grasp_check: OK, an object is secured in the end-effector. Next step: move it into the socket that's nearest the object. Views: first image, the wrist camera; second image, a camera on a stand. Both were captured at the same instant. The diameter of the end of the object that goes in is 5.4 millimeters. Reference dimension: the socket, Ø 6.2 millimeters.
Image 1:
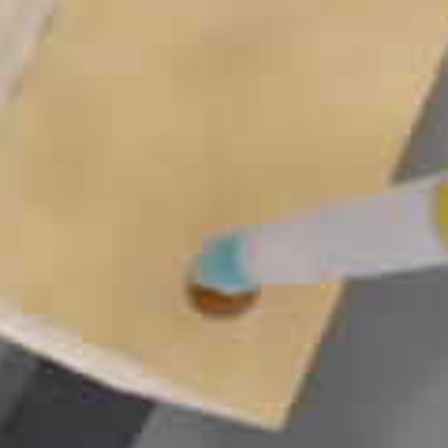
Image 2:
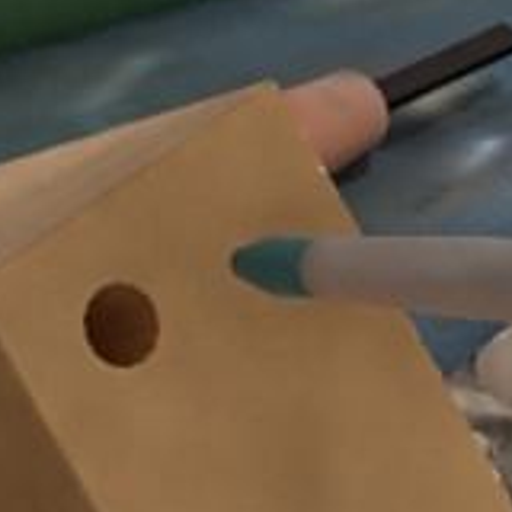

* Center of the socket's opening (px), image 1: [223, 280]
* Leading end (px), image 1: [200, 267]
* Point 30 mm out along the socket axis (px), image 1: [332, 288]
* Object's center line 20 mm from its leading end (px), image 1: [309, 245]
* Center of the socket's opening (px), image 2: [121, 325]
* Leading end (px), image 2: [240, 262]
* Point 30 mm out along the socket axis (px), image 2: [334, 273]
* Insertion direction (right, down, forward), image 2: [-0.49, 0.18, 0.85]
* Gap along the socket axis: 11.3 mm
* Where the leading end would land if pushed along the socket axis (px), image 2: [162, 282]
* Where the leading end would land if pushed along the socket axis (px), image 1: [166, 265]

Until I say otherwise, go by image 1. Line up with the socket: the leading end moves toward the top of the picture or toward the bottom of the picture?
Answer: Down

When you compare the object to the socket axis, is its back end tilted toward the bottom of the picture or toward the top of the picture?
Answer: Up

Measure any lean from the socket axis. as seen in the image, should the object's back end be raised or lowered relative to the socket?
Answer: it should be lowered.

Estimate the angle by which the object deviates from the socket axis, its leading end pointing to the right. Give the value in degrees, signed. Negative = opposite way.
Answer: -8

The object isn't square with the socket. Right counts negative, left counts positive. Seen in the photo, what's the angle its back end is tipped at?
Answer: -8°

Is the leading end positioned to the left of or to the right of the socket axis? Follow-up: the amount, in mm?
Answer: 4.6 mm left

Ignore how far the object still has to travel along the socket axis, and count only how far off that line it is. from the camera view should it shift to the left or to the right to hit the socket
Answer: to the right
